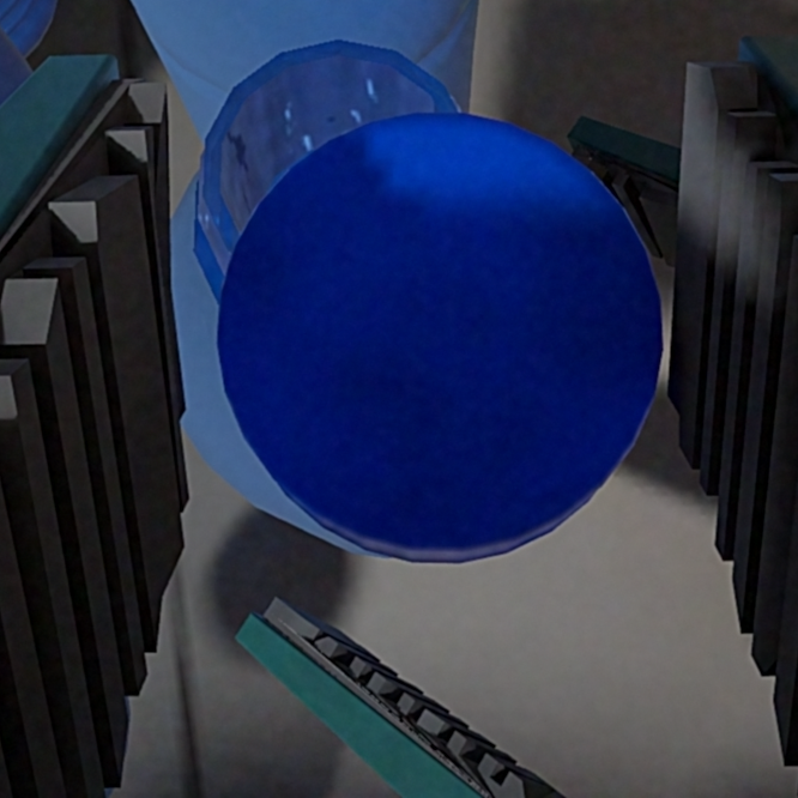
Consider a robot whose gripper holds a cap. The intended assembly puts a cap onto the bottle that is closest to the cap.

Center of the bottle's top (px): (337, 165)
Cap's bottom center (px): (437, 353)
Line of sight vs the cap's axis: 10.2°
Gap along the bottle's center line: 15.1 mm
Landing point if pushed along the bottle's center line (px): (436, 385)
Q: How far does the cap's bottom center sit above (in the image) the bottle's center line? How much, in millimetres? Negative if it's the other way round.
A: -19.5
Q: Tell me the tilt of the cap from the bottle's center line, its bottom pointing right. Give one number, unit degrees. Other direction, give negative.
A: 0.3
